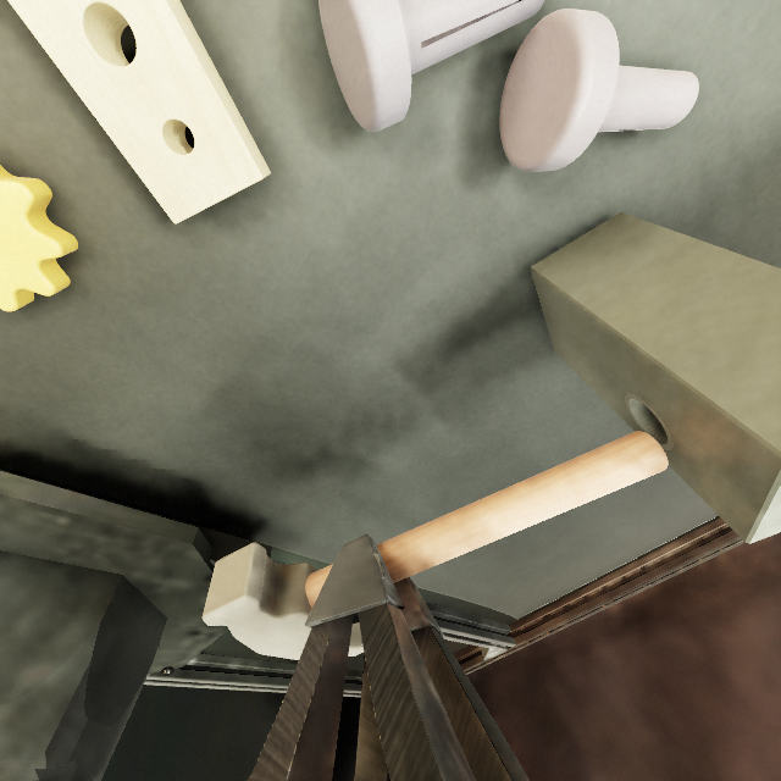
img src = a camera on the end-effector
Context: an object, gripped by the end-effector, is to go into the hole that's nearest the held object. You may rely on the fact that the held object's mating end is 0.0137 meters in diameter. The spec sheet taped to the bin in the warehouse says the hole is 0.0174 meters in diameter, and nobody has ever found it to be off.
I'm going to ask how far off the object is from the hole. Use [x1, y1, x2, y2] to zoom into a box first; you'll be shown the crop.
[500, 330, 760, 590]
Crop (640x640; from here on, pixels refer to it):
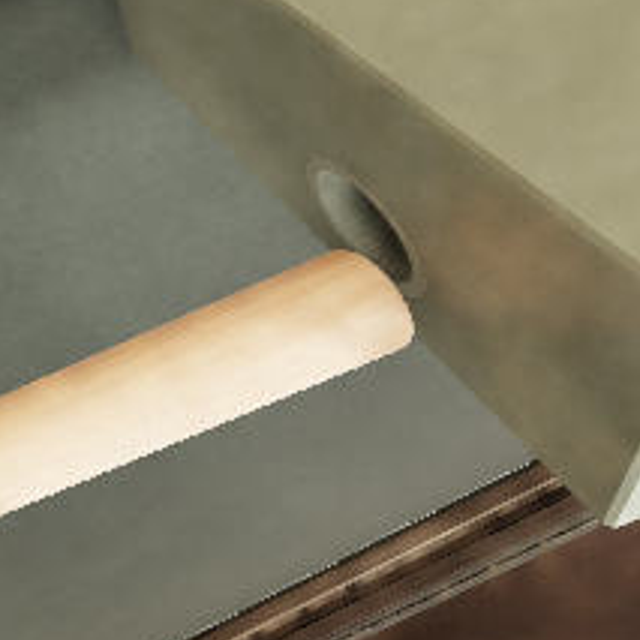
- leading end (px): (378, 292)
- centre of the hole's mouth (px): (362, 226)
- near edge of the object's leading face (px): (400, 285)
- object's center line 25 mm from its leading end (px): (191, 372)
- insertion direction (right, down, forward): [0.85, -0.49, -0.21]
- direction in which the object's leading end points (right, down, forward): [0.88, -0.45, -0.15]
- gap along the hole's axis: 5.0 mm
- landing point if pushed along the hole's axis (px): (417, 274)
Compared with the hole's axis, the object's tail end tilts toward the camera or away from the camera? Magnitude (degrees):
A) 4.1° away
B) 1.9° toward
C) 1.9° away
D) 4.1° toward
D
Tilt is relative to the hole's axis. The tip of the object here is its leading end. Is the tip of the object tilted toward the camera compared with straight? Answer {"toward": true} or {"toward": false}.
{"toward": false}
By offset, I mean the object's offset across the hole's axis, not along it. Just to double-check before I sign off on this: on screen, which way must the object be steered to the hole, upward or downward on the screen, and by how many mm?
Upward, 8.2 mm
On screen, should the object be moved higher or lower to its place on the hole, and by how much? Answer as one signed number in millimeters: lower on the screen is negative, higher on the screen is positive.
+8.2 mm
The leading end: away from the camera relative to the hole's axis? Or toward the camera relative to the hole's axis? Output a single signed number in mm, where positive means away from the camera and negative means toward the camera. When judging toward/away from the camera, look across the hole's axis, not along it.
-4.9
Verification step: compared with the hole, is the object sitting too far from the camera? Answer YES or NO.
NO
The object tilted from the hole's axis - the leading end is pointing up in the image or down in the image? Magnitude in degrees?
1.5° down
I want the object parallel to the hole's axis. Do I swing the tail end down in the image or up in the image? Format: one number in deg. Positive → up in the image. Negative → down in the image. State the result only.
-1.5
